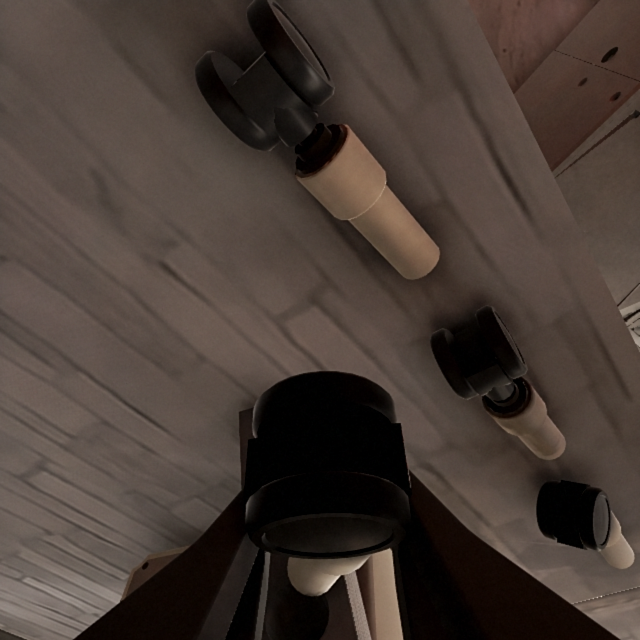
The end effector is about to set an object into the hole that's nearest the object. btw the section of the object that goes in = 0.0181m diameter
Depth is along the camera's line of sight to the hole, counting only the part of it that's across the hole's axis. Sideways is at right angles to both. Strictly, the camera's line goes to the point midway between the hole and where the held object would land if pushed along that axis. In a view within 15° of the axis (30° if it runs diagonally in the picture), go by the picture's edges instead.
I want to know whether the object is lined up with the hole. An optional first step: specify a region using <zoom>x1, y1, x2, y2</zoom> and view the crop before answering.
<zoom>140, 360, 420, 640</zoom>
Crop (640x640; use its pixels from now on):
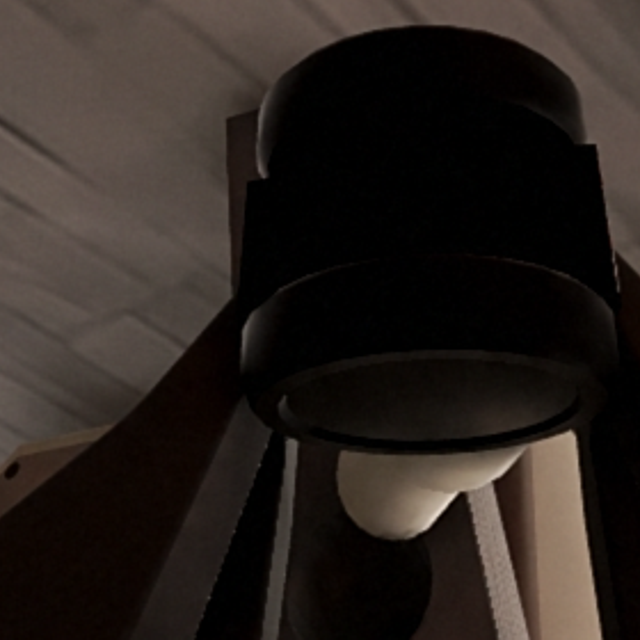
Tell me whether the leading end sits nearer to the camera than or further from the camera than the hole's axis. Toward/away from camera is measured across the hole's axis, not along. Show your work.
Leading end at (392, 476), hole at (359, 583)
Gap along the axis ≈ 4.0 mm
Pushed straight in, it lands at (399, 490)
Its miss has a component of 52.9 px further from the camera
Scale that way ≈ 7.14 px/mm
Offset = 52.9 / 7.14 = 7.4 mm
So: Further
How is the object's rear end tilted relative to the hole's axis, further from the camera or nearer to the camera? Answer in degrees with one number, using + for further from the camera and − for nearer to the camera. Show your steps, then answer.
Leading end at (392, 476)
50 mm back along its center line: (467, 356)
If it were straight, that would be at (287, 254)
The difference has a component of 151.0 px nearer to the camera
At about 7.66 px/mm, that's 151.0 / 7.66 = 19.7 mm
Its rear end leans asin(19.7 / 50) = 23° that way, so its leading end points further from the camera
So: -23
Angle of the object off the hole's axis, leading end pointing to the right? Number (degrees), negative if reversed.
-12
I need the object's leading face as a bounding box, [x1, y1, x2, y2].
[336, 415, 448, 541]
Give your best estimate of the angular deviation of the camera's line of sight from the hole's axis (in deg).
27 degrees
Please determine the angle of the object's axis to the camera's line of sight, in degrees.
16 degrees
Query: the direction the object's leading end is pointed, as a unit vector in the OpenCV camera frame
[-0.17, 0.64, 0.75]
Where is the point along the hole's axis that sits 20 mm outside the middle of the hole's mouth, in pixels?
(317, 510)
